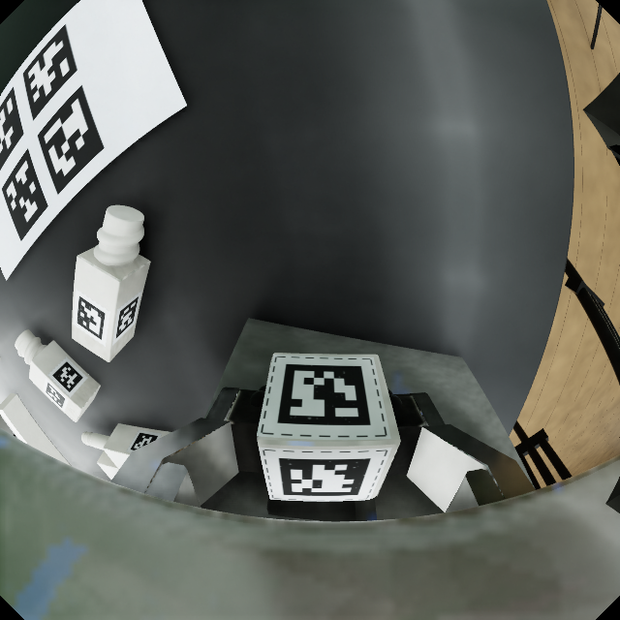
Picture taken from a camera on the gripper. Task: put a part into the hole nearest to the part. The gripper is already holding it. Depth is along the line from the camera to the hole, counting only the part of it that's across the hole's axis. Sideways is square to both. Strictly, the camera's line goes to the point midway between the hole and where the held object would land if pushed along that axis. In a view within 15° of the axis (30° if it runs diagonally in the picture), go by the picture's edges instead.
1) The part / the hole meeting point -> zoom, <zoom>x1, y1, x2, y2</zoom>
<zoom>200, 390, 400, 590</zoom>
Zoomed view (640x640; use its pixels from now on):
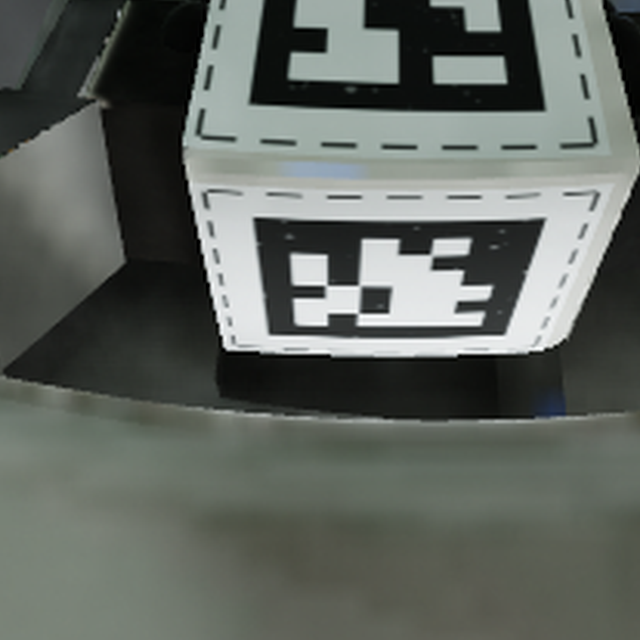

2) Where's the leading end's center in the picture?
(391, 217)

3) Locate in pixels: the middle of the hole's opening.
(397, 270)

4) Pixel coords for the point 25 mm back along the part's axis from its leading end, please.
(406, 46)

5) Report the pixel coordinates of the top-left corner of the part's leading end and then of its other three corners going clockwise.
(248, 93), (528, 96), (565, 353), (218, 352)

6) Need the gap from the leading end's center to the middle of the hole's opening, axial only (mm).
4 mm

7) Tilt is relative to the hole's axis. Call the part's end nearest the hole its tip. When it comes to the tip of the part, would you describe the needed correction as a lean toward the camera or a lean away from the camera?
Toward

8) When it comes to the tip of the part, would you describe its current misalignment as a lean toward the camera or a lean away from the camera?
Away

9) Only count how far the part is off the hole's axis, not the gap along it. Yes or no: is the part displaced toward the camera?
No

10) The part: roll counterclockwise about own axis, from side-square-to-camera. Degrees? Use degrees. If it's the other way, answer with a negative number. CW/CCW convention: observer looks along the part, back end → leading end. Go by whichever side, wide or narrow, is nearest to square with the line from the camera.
5.2

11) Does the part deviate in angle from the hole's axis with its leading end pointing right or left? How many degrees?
right, 8.8°

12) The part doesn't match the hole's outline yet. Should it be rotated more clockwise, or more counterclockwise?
It should be rotated more clockwise.
